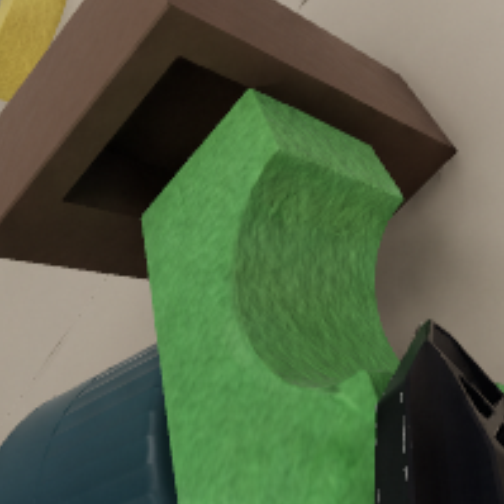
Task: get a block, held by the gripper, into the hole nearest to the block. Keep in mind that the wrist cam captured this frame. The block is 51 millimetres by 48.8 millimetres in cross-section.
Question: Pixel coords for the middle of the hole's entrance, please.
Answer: x=199, y=157

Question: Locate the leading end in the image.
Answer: x=262, y=176

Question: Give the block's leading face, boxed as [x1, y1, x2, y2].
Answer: [140, 85, 371, 248]

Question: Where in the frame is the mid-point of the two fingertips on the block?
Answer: x=351, y=409

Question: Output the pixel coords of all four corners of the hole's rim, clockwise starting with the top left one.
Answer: x=178, y=55, x=320, y=119, x=214, y=235, x=60, y=200

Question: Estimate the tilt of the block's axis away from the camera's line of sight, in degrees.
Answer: 49

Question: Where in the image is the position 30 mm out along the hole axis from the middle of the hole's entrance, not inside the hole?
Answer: x=223, y=245

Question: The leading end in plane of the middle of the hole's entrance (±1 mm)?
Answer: no

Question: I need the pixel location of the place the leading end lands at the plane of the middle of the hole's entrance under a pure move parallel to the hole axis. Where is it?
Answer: x=258, y=167

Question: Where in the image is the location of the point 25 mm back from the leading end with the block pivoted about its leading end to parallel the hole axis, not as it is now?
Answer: x=288, y=246

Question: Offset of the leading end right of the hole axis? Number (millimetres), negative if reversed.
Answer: 15.0

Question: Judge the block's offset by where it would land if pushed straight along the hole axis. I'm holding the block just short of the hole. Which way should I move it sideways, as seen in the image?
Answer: Left.

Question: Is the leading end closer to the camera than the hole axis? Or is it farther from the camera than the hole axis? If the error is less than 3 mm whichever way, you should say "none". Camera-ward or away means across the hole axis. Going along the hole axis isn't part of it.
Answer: farther

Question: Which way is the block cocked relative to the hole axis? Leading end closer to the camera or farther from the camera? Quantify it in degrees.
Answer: 2 degrees farther

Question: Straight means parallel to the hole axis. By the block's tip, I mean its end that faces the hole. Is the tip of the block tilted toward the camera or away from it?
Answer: away
